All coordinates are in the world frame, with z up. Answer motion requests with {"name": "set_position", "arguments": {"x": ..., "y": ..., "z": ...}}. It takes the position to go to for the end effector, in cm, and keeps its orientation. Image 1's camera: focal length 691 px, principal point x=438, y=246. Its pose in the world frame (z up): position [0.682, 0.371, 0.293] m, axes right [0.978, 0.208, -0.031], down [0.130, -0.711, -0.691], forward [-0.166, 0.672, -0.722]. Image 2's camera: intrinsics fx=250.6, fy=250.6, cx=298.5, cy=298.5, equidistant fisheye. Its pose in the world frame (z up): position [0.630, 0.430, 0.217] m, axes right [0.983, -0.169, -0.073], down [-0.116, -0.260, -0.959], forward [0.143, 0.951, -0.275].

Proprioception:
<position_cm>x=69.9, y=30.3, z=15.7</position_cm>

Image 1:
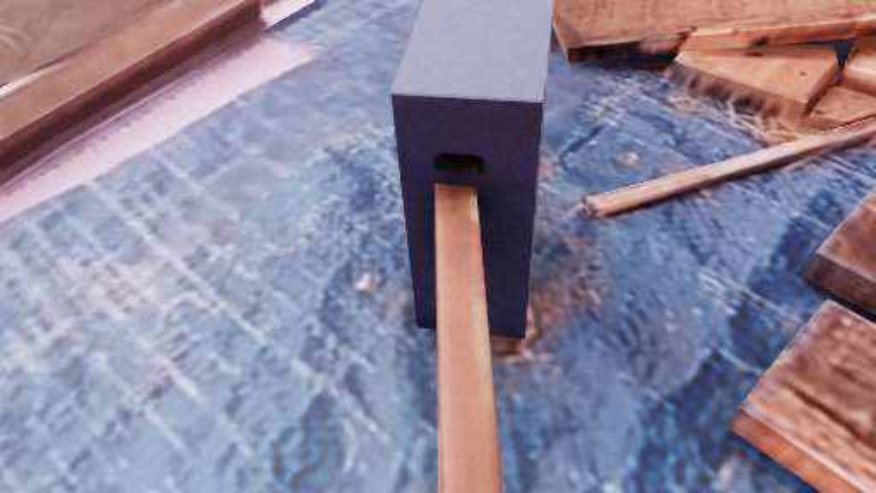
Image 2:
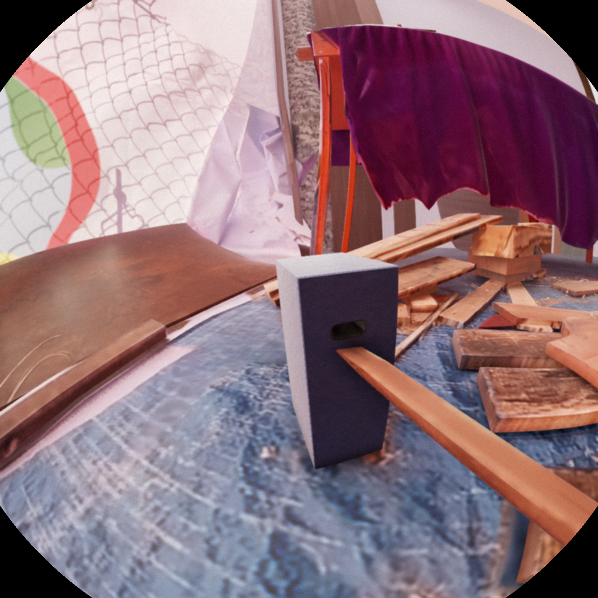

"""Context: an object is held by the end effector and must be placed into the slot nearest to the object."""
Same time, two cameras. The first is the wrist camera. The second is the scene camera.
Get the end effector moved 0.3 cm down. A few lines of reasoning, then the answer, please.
Now at x=69.9, y=30.3, z=15.7
Move by x=0.0, y=0.0, z=-0.3
x: 69.9 + 0.0 = 69.9
y: 30.3 + 0.0 = 30.3
z: 15.7 - 0.3 = 15.4
Answer: {"name": "set_position", "arguments": {"x": 69.9, "y": 30.3, "z": 15.4}}
